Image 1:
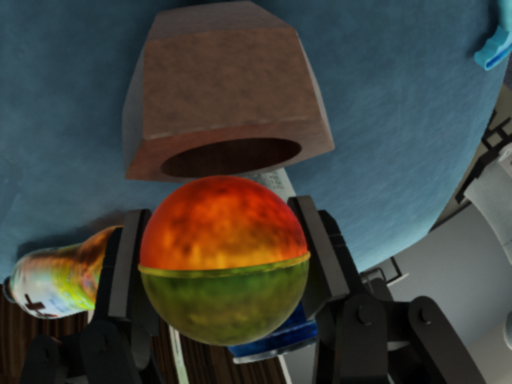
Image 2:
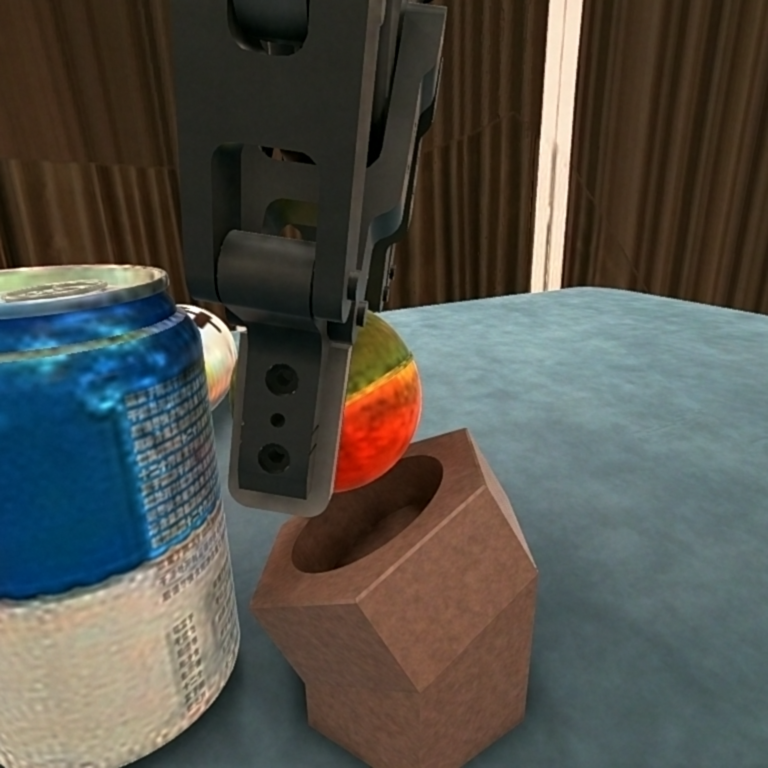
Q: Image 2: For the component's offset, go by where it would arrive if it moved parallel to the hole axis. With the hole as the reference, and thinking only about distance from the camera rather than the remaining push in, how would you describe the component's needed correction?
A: Closer to the camera

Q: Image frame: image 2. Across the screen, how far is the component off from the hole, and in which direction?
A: 5.2 mm to the right

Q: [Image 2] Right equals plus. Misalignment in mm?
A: 5.2 mm

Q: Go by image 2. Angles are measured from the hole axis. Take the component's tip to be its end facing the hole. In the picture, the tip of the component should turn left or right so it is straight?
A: right

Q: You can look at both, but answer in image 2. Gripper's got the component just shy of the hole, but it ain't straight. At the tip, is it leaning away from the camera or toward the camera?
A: Toward
